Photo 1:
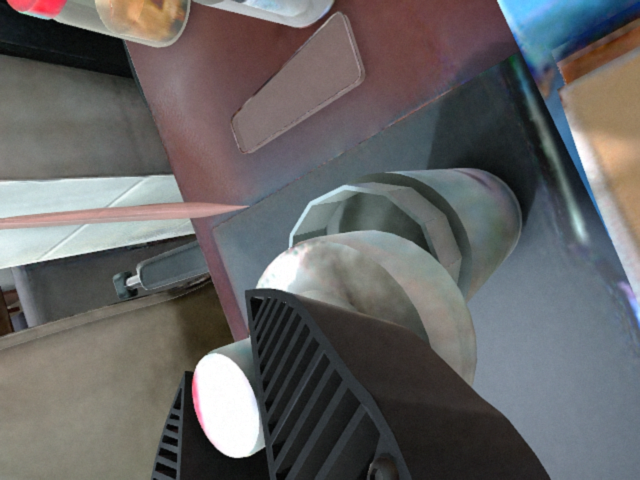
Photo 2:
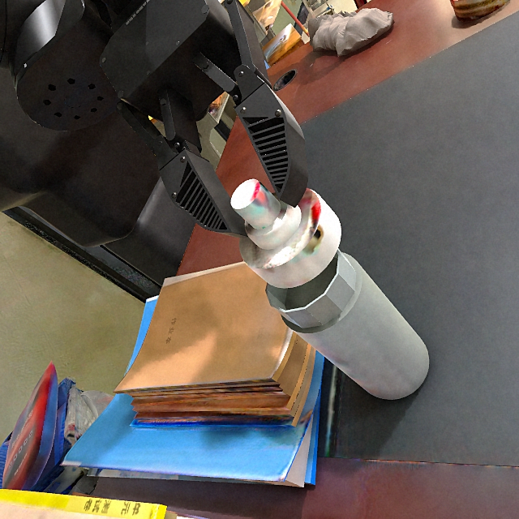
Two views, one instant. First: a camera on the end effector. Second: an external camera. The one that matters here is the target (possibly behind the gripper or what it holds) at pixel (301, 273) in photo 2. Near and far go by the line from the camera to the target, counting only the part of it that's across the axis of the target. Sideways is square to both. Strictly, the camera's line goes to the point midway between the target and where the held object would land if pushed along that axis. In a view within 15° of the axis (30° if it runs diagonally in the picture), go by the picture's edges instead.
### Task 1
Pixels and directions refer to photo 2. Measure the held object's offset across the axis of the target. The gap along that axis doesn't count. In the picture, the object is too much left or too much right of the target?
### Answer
Too much right

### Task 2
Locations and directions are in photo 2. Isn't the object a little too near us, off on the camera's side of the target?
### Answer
No

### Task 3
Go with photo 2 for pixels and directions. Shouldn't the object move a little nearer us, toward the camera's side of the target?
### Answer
Yes

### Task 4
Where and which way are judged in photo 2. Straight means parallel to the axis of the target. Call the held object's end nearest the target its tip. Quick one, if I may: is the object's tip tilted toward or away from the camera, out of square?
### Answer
Away
